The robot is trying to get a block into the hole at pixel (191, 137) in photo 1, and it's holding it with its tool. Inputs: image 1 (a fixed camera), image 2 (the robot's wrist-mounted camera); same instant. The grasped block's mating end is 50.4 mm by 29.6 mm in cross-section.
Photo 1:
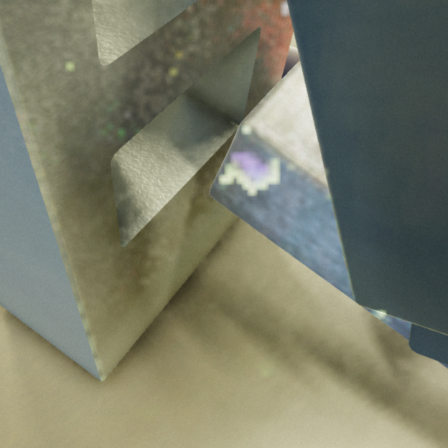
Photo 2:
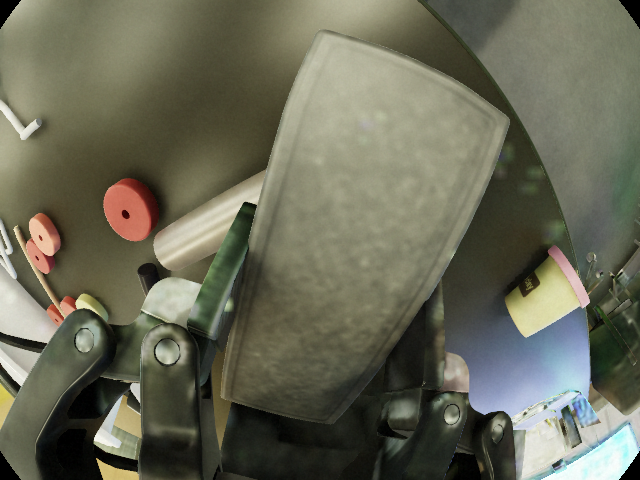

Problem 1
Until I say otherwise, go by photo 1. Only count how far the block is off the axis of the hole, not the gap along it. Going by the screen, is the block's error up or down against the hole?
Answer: The error is up on the screen.
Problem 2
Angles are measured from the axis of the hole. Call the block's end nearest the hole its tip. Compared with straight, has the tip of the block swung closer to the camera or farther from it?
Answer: closer
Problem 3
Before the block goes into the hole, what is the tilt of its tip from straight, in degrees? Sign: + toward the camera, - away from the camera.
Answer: +6.7°
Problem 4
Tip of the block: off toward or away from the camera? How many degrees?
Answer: Toward, 6.7°
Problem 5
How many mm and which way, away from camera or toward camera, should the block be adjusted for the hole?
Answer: 25.9 mm toward the camera.
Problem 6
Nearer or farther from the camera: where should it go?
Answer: nearer
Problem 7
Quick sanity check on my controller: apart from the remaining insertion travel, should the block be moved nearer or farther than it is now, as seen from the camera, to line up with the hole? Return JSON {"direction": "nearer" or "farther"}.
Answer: {"direction": "nearer"}
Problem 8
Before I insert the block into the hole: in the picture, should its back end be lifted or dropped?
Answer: Lifted
